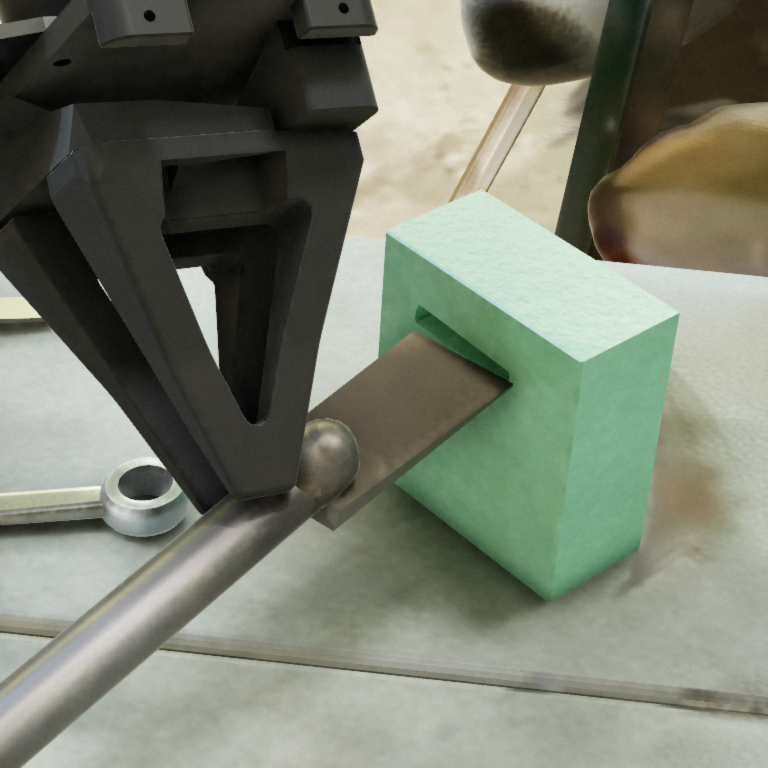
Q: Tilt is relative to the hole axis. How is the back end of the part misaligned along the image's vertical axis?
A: Tilted down

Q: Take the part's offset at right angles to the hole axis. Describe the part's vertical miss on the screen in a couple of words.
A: Too far down

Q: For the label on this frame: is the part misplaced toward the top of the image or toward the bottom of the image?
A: Bottom

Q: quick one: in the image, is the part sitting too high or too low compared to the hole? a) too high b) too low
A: b

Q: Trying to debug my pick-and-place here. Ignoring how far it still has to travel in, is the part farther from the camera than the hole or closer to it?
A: Closer

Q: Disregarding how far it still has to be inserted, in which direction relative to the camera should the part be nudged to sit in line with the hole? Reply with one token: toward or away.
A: away

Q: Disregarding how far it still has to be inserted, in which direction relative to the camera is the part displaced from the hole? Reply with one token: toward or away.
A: toward
